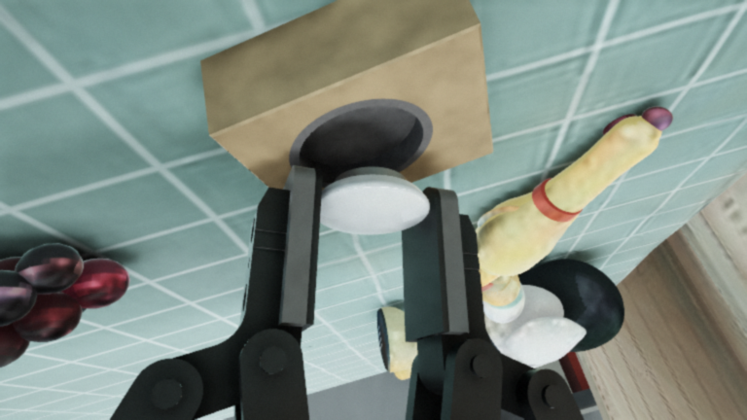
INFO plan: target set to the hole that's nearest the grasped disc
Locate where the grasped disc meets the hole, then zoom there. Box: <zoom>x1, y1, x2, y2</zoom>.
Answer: <zoom>220, 40, 470, 290</zoom>
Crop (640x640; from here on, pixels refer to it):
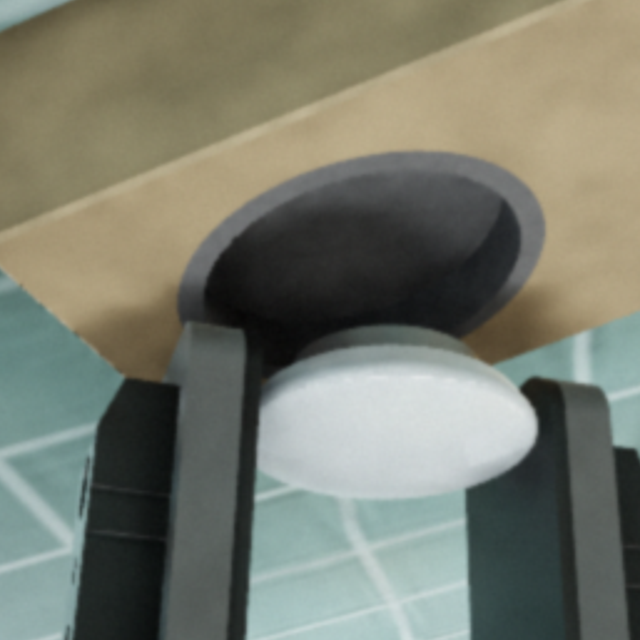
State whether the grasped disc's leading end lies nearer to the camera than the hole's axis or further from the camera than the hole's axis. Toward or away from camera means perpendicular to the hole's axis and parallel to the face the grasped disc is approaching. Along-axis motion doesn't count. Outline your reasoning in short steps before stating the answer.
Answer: Leading end at (385, 373), hole at (365, 280)
Gap along the axis ≈ 7.5 mm
Pushed straight in, it lands at (368, 312)
Its miss has a component of 31.2 px further from the camera
Scale that way ≈ 5.35 px/mm
Offset = 31.2 / 5.35 = 5.8 mm
Final answer: further
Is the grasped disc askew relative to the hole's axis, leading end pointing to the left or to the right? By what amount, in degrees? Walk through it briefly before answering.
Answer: Leading end at (385, 373)
10 mm back along its center line: (387, 463)
If it were straight, that would be at (410, 459)
The difference has a component of 23.4 px to the left
At about 10.24 px/mm, that's 23.4 / 10.24 = 2.3 mm
Its rear end leans asin(2.3 / 10) = 13° that way, so its leading end points to the right
Final answer: 13 degrees right
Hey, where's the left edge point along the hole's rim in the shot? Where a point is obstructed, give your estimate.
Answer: (209, 326)
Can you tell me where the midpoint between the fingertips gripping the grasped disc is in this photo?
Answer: (375, 446)
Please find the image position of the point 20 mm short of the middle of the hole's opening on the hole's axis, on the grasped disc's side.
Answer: (416, 455)
